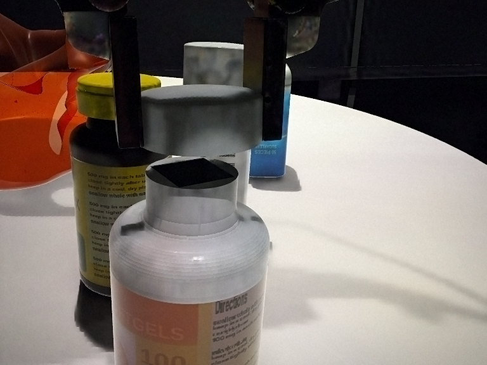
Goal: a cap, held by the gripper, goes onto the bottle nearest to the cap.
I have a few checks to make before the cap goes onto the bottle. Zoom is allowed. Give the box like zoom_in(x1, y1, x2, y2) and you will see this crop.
zoom_in(90, 30, 300, 240)
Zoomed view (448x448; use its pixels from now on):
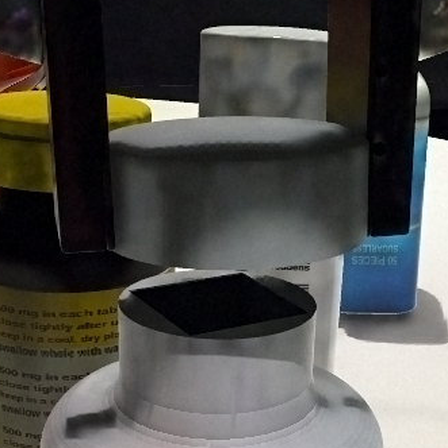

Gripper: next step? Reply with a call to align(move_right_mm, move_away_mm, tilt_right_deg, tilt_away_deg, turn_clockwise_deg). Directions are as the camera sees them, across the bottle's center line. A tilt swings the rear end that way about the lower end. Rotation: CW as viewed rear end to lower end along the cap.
align(-2.5, 2.4, 3, -2, 0)
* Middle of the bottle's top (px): (218,301)
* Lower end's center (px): (236,232)
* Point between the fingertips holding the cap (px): (231,234)
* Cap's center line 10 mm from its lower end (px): (235,166)
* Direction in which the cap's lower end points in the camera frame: [0.00, 0.94, 0.34]
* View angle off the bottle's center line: 69°
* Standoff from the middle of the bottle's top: 12.1 mm
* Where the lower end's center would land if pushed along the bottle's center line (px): (234,307)
